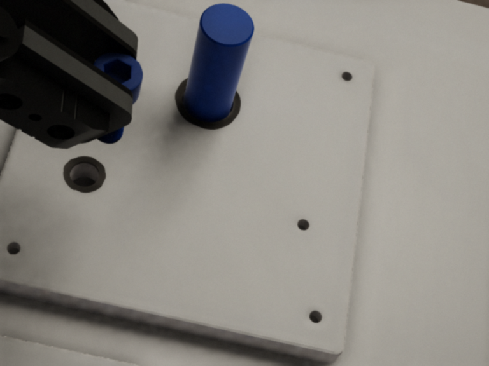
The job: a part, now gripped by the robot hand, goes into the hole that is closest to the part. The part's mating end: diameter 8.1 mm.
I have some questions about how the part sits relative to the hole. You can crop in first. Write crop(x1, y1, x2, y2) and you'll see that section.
crop(30, 80, 210, 260)
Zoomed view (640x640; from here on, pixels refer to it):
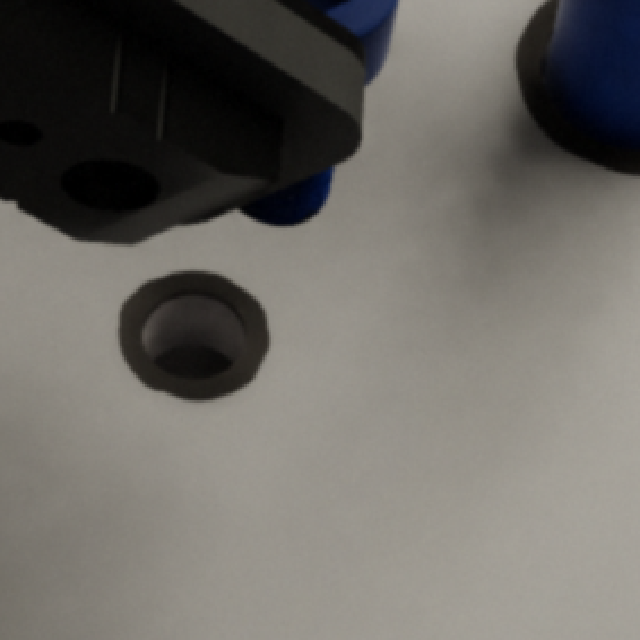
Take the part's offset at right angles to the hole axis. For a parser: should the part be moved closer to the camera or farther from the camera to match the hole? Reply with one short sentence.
It should be moved farther from the camera.
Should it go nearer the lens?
No
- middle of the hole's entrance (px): [194, 334]
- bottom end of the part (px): [277, 186]
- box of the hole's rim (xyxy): [142, 290, 245, 379]
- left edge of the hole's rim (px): [141, 331]
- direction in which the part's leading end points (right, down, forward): [-0.22, 0.48, 0.85]
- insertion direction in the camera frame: [-0.18, 0.47, 0.86]
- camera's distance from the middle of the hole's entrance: 26.7 cm
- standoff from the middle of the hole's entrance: 29.5 mm
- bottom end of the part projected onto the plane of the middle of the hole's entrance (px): [263, 365]
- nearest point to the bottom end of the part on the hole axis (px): [199, 152]
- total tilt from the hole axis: 3 degrees
